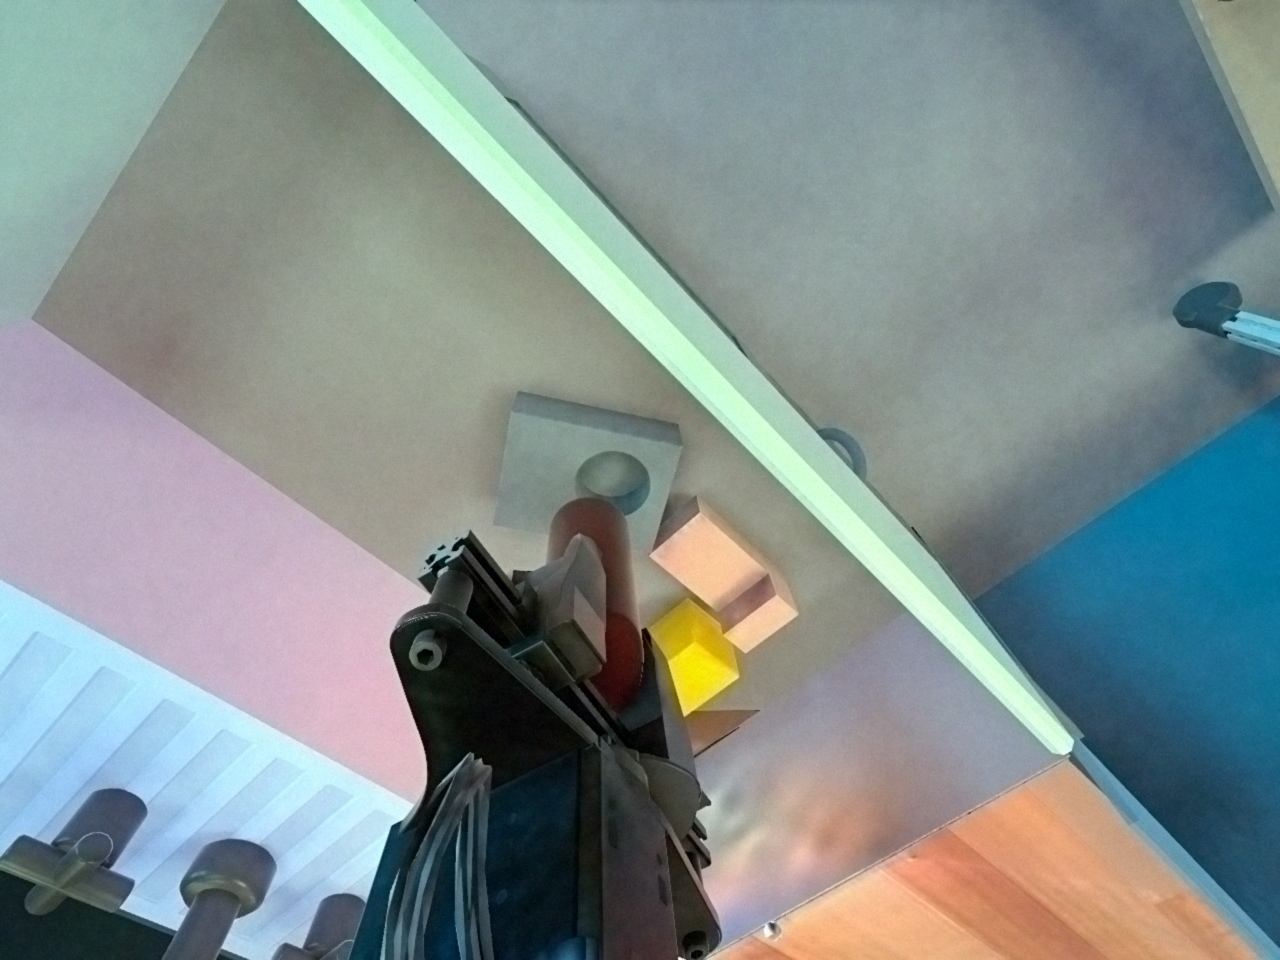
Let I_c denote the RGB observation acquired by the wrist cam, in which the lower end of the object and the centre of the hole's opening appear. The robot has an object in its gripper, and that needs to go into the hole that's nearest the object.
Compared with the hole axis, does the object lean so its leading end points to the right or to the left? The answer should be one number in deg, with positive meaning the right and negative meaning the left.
-2
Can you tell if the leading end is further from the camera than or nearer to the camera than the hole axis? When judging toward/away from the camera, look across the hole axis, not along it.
Further
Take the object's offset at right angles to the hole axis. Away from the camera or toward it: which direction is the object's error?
Away from the camera.
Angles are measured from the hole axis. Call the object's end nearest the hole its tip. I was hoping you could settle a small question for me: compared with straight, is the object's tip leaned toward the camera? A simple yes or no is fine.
No
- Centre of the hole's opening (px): (612, 485)
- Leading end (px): (589, 532)
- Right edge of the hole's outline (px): (650, 486)
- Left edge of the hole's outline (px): (574, 484)
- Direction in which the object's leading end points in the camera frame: [-0.07, -0.40, 0.92]
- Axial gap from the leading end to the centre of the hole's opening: 26 mm
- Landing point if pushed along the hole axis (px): (591, 494)
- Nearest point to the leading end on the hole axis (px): (612, 522)
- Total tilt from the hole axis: 5°
